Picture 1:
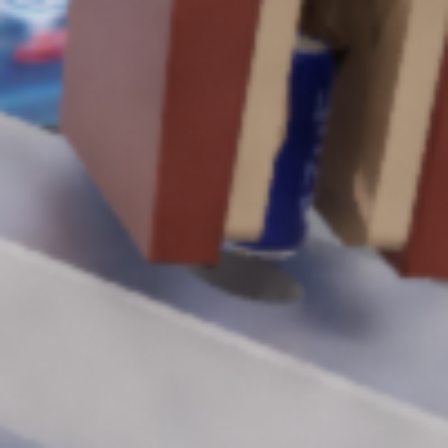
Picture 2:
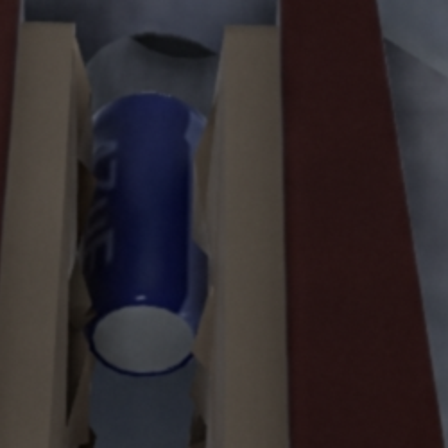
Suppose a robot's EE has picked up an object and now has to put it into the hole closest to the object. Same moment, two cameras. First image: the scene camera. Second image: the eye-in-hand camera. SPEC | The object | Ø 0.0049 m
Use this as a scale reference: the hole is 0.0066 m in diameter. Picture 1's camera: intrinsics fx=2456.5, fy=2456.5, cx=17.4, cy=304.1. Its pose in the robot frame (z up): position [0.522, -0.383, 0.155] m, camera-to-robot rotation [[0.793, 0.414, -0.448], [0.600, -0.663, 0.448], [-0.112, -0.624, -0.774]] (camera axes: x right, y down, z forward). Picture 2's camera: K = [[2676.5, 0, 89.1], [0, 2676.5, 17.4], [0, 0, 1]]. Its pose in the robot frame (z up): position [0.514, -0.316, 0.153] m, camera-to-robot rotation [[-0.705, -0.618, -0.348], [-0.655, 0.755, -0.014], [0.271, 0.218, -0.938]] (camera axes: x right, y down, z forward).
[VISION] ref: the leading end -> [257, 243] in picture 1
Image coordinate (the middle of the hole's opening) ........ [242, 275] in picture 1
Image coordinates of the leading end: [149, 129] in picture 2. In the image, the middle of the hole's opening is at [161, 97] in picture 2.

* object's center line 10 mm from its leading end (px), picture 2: [143, 320]
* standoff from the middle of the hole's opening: 2 mm
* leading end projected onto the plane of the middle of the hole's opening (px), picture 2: [155, 98]
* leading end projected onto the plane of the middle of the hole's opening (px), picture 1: [246, 275]

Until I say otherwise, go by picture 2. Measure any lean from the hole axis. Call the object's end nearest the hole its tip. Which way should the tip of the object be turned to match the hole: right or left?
Right

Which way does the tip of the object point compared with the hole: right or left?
Left

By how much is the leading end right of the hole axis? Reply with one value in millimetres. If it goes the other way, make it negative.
0

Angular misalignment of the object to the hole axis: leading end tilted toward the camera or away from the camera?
toward
